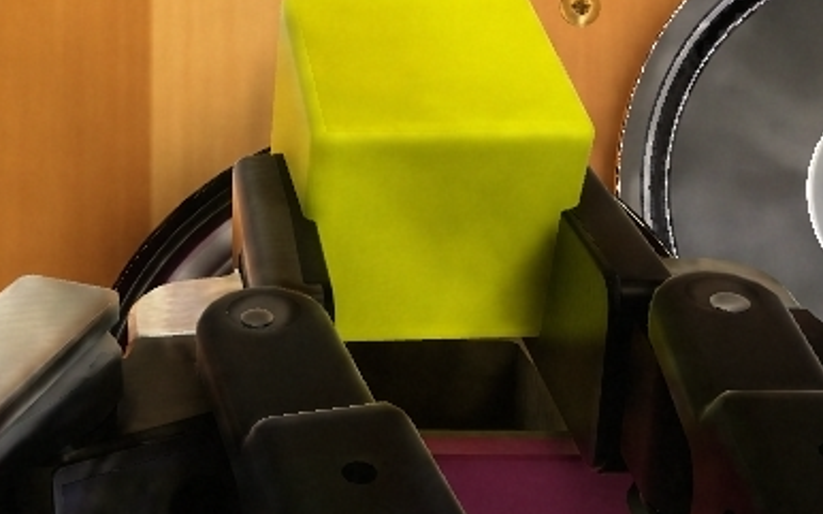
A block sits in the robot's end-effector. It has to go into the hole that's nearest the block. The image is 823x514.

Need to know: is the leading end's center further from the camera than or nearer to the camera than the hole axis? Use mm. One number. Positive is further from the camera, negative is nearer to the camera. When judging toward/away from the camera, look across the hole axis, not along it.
-7
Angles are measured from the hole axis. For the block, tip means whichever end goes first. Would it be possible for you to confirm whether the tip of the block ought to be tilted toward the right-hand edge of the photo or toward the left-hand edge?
It ought to be tilted toward the right-hand edge.
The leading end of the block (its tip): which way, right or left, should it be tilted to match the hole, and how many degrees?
Right, 5°
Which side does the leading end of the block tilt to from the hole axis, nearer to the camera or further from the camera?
further
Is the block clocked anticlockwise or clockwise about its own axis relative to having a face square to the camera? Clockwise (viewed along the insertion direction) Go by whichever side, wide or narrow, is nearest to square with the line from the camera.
anticlockwise
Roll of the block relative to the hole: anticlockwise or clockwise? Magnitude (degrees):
4° anticlockwise
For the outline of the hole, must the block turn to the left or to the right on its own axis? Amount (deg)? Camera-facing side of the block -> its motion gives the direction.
4° left
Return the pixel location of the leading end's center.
(400, 260)
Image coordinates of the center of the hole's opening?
(419, 380)
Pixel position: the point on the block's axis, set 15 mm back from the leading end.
(414, 158)
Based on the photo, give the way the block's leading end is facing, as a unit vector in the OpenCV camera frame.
[-0.05, 0.81, 0.58]
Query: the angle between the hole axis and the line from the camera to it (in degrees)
70
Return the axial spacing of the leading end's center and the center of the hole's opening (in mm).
17
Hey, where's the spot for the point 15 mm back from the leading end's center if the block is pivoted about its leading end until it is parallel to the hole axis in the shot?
(405, 137)
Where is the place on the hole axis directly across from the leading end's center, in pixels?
(426, 247)
